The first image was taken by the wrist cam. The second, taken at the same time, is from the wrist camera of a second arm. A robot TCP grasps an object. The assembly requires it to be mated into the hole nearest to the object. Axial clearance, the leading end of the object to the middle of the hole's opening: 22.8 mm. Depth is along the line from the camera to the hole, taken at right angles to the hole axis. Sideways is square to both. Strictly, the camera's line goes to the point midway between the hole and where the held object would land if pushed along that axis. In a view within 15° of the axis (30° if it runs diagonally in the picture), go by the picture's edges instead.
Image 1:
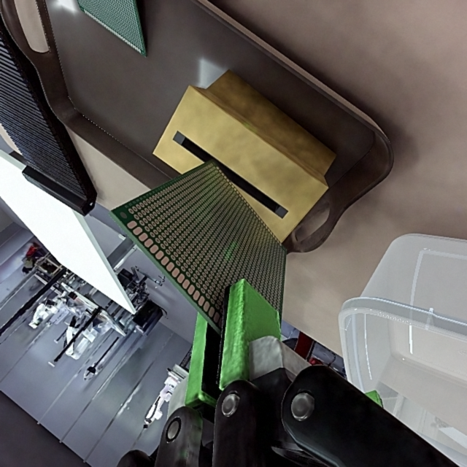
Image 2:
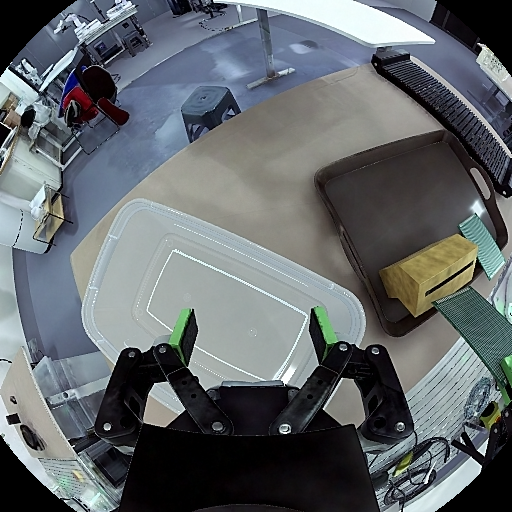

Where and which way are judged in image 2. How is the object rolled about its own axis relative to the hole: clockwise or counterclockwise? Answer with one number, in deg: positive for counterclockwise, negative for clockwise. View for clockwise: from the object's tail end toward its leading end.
-15
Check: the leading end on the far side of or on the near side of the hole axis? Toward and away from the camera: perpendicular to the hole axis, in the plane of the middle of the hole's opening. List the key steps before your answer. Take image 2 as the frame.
Image 2: leading end at (452, 293), hole at (452, 277)
Image 1: leading end at (249, 206), hole at (230, 175)
Let g be the gap along the axis, d the offset away from image 2's camera, and s the offset downward in image 2
s ≈ 14.6 mm
In image 2 it looks 11.8 mm out along the axis: 0.89 g + 0.45 d - 0.01 s = 11.8
In image 1 it looks 23.6 mm across the axis (down is positive): -0.81 d + 0.58 s = 23.6
Solving: g = 22.9 mm, d = -18.7 mm
Answer: near side
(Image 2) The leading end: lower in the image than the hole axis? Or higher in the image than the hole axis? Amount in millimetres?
lower, 14.6 mm
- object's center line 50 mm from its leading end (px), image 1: (236, 232)
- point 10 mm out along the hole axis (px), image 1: (228, 178)
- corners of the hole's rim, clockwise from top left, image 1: (185, 137), (280, 205), (274, 212), (181, 144)
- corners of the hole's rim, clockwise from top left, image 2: (429, 289), (470, 262), (470, 266), (429, 294)
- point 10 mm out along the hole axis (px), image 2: (457, 281)
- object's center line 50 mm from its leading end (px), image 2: (480, 321)
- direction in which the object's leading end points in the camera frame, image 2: [-0.08, -0.45, 0.89]
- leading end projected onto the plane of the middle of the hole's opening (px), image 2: (440, 283)
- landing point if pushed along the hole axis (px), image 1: (253, 197)
